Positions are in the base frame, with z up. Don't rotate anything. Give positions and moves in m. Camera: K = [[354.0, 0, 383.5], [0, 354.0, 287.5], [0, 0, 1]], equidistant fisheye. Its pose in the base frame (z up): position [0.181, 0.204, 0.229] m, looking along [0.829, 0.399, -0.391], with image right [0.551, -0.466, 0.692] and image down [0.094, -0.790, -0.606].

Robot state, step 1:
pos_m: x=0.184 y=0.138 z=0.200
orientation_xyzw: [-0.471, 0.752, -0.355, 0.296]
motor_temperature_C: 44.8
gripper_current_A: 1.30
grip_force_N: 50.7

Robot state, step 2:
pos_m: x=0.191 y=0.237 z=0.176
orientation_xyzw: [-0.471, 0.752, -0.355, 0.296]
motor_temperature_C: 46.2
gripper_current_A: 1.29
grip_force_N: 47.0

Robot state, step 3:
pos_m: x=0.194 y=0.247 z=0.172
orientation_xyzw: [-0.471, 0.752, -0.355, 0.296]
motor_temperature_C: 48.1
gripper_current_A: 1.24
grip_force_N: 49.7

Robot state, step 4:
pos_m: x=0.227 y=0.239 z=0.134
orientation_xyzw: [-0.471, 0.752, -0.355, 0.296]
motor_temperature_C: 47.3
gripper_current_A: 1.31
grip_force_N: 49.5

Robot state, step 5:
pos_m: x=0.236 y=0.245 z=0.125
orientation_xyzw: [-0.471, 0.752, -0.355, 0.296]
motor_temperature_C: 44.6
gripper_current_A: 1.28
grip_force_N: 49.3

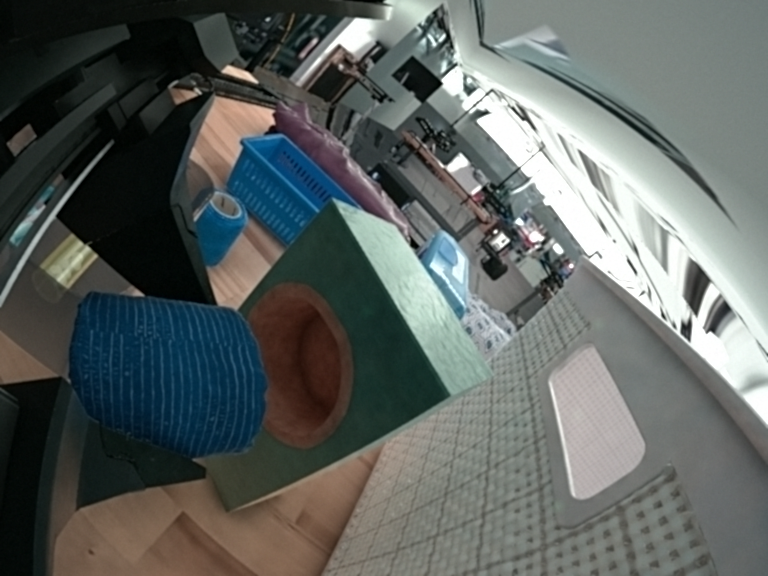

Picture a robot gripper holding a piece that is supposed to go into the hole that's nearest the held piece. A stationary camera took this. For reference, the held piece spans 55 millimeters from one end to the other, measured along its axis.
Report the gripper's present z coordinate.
0.125 m

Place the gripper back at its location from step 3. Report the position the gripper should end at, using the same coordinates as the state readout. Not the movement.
x=0.194 y=0.247 z=0.172

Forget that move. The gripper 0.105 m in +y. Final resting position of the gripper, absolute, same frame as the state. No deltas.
x=0.236 y=0.350 z=0.125
